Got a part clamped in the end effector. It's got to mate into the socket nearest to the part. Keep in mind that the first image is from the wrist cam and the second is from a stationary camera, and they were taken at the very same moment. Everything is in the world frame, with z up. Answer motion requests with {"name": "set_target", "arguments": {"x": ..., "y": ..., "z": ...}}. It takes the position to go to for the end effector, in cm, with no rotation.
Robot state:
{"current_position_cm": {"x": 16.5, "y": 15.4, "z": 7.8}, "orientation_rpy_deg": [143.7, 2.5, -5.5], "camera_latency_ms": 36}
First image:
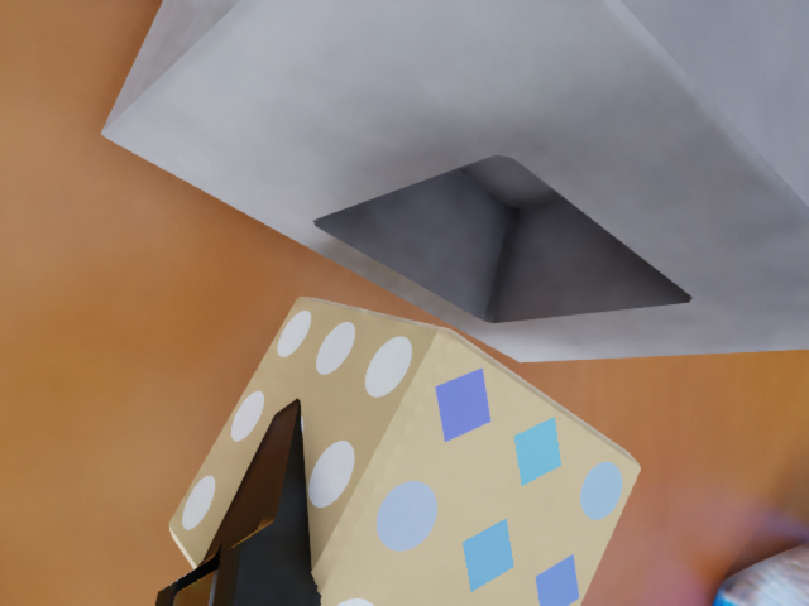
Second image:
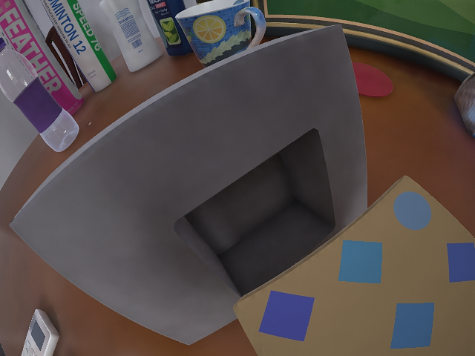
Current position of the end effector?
{"x": 16.5, "y": 15.4, "z": 7.8}
